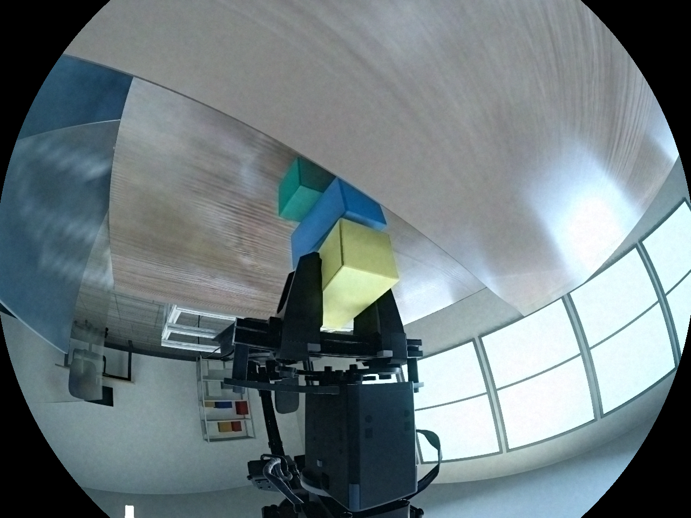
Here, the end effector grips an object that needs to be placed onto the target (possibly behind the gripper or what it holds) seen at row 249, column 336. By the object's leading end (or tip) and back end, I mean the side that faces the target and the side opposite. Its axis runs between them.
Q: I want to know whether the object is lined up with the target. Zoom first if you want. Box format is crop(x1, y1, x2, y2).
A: crop(230, 170, 410, 350)
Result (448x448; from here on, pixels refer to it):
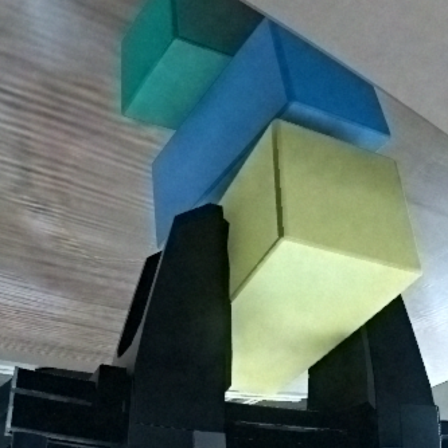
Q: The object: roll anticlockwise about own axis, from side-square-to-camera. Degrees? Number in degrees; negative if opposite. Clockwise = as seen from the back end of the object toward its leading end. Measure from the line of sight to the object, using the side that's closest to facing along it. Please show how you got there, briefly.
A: Across its leading end, its midline runs from [211, 210] to [323, 240]
Square to the camera, that would run from [207, 229] to [331, 222]
So it's rolled about 28° clockwise
=> -28
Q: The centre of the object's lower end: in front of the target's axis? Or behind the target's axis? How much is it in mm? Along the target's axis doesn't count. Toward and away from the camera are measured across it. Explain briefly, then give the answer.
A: Leading end at [269, 226], target at [265, 198]
Gap along the axis ≈ 7.7 mm
Pushed straight on, it lands at [263, 197]
Its miss has a component of 0.8 px toward the viewer
Scale that way ≈ 2.3 px/mm
Offset = 0.8 / 2.3 = 0.3 mm
=> in front, 0.3 mm
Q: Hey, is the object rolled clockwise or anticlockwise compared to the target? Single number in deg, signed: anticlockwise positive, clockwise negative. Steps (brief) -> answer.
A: Across its leading end, its midline runs from [211, 210] to [323, 240]
Matched to the target, that would run from [215, 205] to [319, 244]
So it's rolled about 8° anticlockwise
=> +8
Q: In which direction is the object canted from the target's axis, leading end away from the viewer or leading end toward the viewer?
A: away
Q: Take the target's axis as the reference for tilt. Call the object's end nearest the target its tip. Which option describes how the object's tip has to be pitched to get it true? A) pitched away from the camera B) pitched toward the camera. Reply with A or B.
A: B
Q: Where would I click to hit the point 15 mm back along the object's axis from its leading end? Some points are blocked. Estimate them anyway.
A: [272, 282]
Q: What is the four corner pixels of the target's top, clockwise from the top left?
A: [291, 99], [396, 137], [247, 265], [153, 250]
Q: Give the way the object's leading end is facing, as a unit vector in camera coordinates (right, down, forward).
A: [-0.06, -0.79, 0.62]
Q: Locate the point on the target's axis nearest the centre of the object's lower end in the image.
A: [271, 226]
